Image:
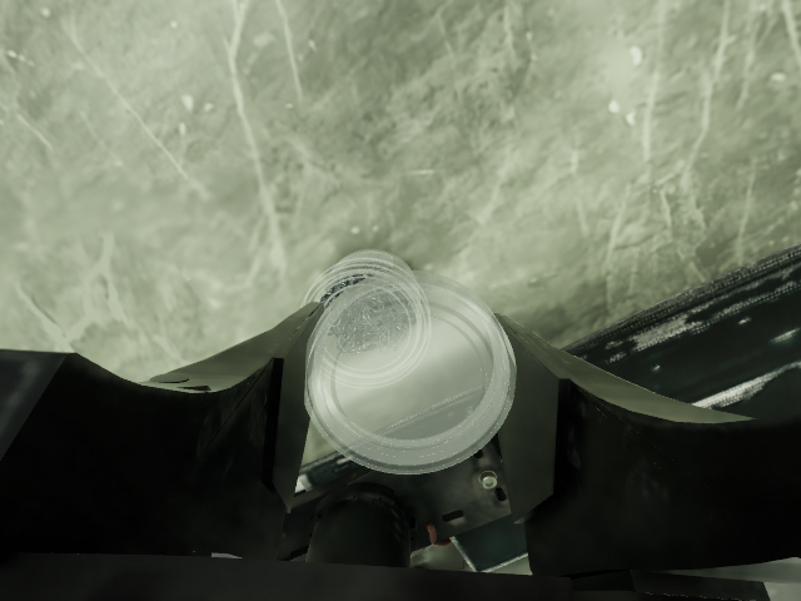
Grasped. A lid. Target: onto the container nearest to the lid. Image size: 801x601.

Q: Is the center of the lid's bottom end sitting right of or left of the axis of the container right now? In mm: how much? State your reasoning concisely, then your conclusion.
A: Leading end at (407, 365), container at (364, 329)
Gap along the axis ≈ 60.7 mm
Pushed straight on, it lands at (405, 302)
Its miss has a component of 38.0 px right
Scale that way ≈ 2.29 px/mm
Offset = 38.0 / 2.29 = 16.6 mm
=> Right, 16.6 mm
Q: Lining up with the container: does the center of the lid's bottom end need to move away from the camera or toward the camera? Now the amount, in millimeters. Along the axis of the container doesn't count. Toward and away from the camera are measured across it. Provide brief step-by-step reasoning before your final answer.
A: Leading end at (407, 365), container at (364, 329)
Gap along the axis ≈ 60.7 mm
Pushed straight on, it lands at (405, 302)
Its miss has a component of 30.8 px toward the camera
Scale that way ≈ 2.15 px/mm
Offset = 30.8 / 2.15 = 14.3 mm
=> Away, 14.3 mm
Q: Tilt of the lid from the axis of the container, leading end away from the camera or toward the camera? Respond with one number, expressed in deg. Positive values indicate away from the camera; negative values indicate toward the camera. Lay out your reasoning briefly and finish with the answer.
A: If it were straight, the lid would be seen about 26° from end-on
It's seen about 26° from end-on
Its rear end leans 26 - 26 = 0°
=> 0
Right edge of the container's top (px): (419, 335)
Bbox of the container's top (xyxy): [309, 276, 419, 378]
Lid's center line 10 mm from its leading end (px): (408, 381)
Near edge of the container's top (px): (369, 276)
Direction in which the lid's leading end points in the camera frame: [0.00, -0.30, 0.95]
